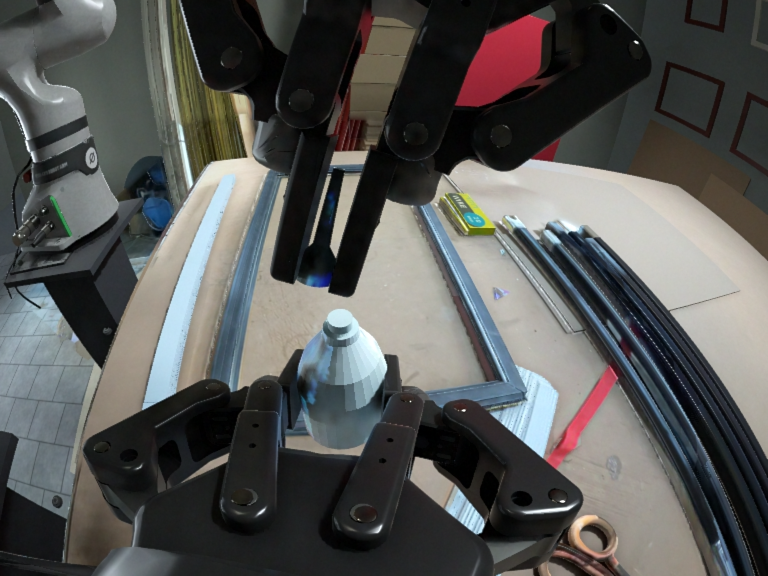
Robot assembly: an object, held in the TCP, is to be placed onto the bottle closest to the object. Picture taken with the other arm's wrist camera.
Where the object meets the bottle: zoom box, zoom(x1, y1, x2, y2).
zoom(220, 140, 500, 420)
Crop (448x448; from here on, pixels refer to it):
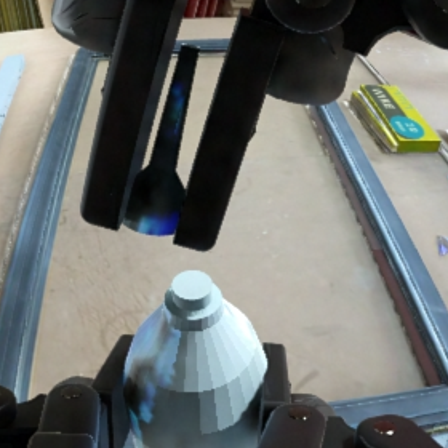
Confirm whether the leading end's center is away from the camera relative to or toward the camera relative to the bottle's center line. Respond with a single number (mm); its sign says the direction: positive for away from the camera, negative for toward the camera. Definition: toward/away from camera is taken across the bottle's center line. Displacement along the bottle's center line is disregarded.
-6.9
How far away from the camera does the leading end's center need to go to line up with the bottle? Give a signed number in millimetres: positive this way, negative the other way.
6.9
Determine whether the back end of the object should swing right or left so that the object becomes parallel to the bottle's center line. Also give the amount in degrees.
Left, 13.9°
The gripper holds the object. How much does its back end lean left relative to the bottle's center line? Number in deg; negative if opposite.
-13.9
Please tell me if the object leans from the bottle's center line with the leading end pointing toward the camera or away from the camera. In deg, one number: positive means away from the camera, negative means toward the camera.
-10.9
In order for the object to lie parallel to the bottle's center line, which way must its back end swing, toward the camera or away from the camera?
Toward
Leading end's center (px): [151, 217]
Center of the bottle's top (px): [192, 284]
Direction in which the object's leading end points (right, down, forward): [-0.27, 0.85, 0.45]
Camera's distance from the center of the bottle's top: 12.0 cm
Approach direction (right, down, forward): [-0.06, 0.75, 0.65]
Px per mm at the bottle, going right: 4.6
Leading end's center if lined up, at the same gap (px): [189, 192]
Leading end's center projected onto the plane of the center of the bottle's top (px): [160, 310]
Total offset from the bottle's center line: 9.9 mm
